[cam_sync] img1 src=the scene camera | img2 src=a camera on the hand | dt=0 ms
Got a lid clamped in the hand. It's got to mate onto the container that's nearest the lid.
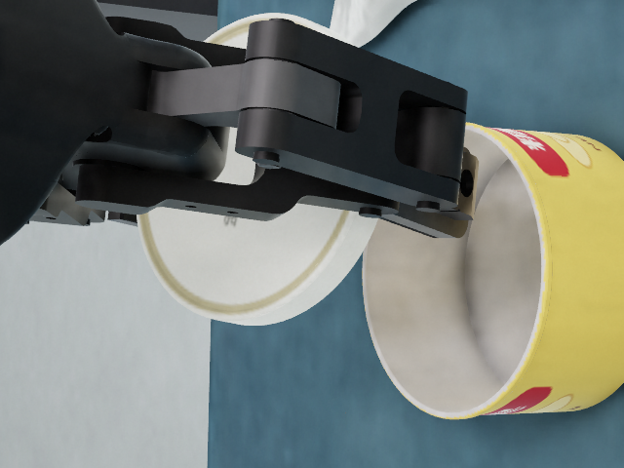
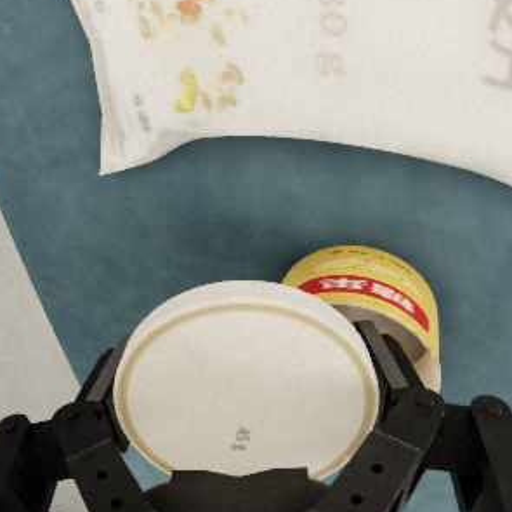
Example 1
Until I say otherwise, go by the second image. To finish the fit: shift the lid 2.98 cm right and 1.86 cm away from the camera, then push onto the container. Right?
No. Swing the lid's tail end 14° left and 11° away from the camera, pivoting on its leading end. Then make that move, and guide it straight on.
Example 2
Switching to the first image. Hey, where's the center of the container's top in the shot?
(446, 270)
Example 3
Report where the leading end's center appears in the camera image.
(268, 172)
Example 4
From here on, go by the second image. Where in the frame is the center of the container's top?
(345, 379)
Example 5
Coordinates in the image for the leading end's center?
(246, 395)
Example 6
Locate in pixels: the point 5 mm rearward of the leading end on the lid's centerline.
(245, 407)
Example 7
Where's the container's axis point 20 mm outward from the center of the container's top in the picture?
(336, 421)
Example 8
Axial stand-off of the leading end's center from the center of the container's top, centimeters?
3.45 cm
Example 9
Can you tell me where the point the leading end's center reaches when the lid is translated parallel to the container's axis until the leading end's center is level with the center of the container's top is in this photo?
(275, 320)
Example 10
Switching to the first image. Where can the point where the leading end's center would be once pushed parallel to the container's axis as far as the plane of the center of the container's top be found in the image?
(383, 179)
